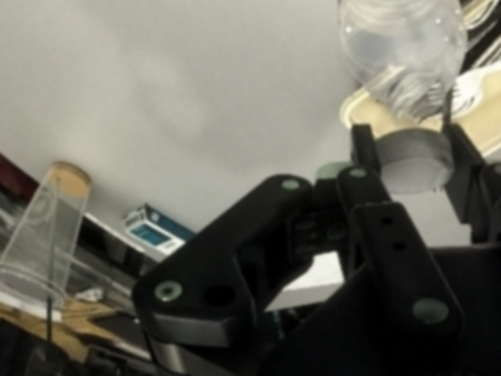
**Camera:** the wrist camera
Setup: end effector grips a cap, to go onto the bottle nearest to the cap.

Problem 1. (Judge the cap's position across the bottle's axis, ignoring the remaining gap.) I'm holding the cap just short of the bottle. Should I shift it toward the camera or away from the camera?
I should shift it away from the camera.
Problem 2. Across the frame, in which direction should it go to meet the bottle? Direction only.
right
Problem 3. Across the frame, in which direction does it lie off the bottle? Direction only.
left
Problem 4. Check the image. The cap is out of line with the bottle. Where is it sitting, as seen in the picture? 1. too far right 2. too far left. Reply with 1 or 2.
2
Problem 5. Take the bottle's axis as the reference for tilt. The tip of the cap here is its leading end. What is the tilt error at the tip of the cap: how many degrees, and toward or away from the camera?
11.2° toward the camera
